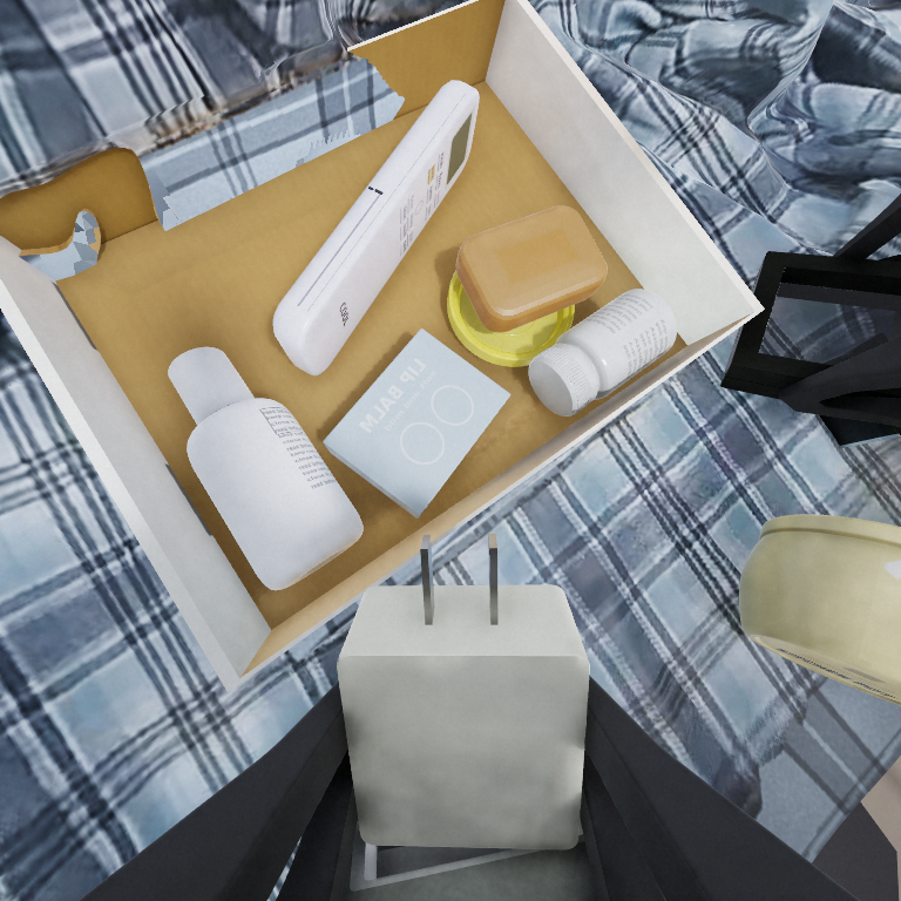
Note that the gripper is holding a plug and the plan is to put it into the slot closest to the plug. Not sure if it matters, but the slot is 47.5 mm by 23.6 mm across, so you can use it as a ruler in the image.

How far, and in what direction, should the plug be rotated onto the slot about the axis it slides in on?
11.2 degrees counterclockwise
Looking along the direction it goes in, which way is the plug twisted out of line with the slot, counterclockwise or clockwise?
It's twisted 11.2° clockwise out of line.
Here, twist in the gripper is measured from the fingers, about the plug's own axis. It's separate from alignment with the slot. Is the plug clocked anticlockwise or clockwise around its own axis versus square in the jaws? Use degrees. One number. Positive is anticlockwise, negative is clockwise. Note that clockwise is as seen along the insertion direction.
-0.9
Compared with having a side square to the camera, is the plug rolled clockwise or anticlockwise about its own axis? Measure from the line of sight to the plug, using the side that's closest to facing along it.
Clockwise
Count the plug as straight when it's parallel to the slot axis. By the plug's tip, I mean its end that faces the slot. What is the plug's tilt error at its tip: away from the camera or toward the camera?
The tip is off by 8.0° away from the camera.
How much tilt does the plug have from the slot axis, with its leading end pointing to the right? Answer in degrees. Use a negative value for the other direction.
-1.1
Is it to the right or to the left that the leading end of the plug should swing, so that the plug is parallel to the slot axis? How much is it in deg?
Right, 1.1°
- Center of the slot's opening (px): (469, 801)
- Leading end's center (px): (468, 794)
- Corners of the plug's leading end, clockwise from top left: (383, 749), (555, 751), (576, 852), (363, 847)
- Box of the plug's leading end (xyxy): [363, 749, 576, 852]
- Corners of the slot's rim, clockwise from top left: (369, 775), (548, 743), (589, 833), (363, 881)
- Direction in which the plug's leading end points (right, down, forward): [0.04, 0.96, 0.28]
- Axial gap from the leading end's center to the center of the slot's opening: 2.2 mm
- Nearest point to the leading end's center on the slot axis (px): (469, 793)
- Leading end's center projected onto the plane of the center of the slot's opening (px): (468, 803)
